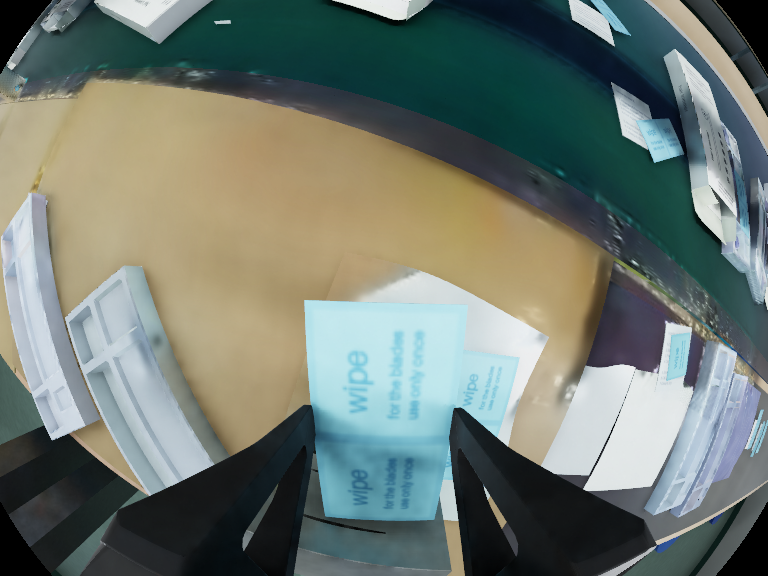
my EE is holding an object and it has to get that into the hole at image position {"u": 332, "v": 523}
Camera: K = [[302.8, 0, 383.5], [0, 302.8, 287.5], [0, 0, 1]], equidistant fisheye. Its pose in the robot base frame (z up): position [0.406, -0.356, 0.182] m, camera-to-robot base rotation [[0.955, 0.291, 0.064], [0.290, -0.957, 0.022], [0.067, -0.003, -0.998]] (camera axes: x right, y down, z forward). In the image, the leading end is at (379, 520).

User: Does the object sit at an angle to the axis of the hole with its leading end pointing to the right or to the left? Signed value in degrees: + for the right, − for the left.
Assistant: +15

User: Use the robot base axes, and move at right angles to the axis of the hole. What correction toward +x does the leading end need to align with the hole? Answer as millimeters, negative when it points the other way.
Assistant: -20.6

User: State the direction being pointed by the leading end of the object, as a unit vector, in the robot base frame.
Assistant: [0.27, -0.94, -0.19]

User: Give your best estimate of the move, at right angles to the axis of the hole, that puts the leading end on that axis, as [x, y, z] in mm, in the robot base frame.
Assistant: [-20.6, -0.5, 2.5]

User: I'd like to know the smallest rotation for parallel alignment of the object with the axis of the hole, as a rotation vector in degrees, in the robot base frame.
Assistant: [1, 3, -15]

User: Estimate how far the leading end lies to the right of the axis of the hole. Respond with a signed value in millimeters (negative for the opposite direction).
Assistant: +19.0

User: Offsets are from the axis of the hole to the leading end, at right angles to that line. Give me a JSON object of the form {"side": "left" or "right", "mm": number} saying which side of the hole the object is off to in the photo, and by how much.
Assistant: {"side": "right", "mm": 19.0}

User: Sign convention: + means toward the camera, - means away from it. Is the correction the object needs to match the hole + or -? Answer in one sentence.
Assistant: The correction is +.

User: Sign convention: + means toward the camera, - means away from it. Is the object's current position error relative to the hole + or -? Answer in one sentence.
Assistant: The error is -.

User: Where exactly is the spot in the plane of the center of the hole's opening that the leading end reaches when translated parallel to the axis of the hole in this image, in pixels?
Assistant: (375, 527)

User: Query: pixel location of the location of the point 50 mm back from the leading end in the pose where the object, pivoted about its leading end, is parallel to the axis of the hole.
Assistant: (418, 450)
